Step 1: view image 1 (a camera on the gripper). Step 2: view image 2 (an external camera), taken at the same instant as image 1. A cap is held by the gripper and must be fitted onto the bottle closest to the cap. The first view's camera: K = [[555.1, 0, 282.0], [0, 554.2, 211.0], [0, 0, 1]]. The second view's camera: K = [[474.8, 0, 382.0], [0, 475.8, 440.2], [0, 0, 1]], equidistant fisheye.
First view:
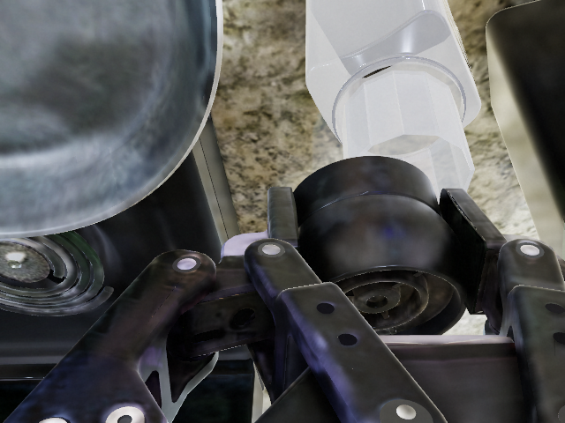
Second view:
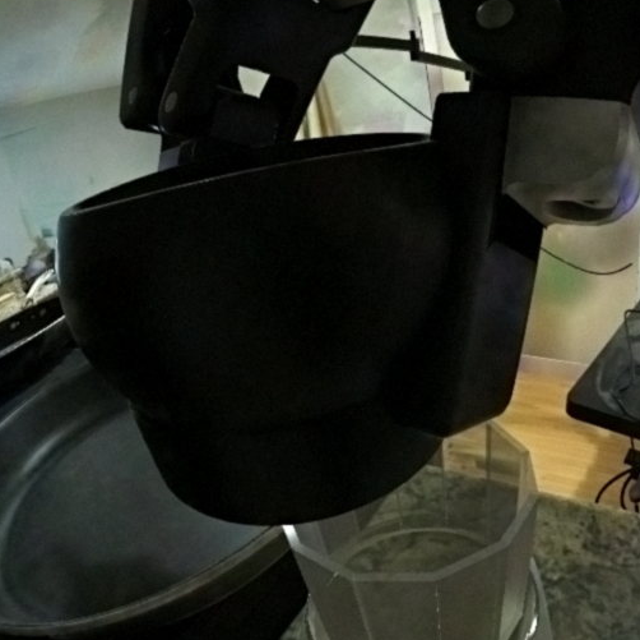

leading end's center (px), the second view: (299, 412)
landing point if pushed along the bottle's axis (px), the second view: (313, 462)
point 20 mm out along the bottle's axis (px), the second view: (388, 360)
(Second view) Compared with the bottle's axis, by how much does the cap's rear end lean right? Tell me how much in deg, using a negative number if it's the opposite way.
2
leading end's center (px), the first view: (360, 208)
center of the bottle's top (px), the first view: (408, 179)
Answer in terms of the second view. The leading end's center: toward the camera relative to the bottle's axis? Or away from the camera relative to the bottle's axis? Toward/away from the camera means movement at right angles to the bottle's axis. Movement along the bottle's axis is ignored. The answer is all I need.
away
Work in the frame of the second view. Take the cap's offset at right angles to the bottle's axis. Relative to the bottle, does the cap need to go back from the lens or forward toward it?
Forward toward the lens, 9 mm.
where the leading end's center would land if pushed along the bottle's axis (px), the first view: (358, 186)
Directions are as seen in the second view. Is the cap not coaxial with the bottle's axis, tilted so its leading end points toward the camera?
no
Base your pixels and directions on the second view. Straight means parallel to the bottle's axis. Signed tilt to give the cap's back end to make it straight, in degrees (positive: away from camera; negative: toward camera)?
+4°
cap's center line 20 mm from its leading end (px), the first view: (369, 259)
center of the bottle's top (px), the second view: (404, 476)
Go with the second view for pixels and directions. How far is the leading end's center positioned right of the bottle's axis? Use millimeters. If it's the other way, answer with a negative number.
-14
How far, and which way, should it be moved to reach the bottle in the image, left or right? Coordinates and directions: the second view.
14 mm right
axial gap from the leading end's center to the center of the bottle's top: 10 mm
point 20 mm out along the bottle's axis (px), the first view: (416, 225)
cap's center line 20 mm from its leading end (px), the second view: (274, 293)
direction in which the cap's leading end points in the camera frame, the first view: [-0.05, -0.76, 0.65]
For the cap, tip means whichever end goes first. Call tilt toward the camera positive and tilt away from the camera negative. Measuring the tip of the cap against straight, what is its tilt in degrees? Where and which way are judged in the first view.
+2°
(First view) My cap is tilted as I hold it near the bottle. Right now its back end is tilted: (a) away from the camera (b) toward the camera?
a
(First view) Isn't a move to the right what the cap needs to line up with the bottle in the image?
Yes
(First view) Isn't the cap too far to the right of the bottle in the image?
No
